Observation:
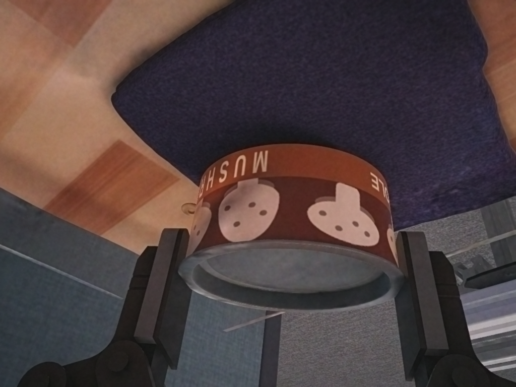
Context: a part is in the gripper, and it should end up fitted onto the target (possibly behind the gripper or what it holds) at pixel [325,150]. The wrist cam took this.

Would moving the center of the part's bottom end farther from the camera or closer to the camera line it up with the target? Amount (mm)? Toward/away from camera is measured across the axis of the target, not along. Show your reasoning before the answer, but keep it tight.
Leading end at x=292, y=194, target at x=325, y=150
Gap along the axis ≈ 8.7 mm
Pushed straight on, it lands at x=293, y=175
Its miss has a component of 25.4 px farther from the camera
Scale that way ≈ 2.08 px/mm
Offset = 25.4 / 2.08 = 12.2 mm
So: Closer, 12.2 mm

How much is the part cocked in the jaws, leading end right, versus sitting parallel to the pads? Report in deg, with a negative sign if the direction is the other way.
1

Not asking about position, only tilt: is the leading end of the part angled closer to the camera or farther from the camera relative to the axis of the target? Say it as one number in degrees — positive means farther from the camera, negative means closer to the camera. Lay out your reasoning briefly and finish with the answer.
Leading end at x=292, y=194
30 mm back along its center line: x=289, y=282
If it were straight, that would be at x=288, y=274
The difference has a component of 10.4 px farther from the camera
At about 1.69 px/mm, that's 10.4 / 1.69 = 6.2 mm
Its tail end leans asin(6.2 / 30) = 12° that way, so its leading end points closer to the camera
So: -12

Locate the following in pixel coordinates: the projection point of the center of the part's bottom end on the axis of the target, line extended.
x=325, y=170
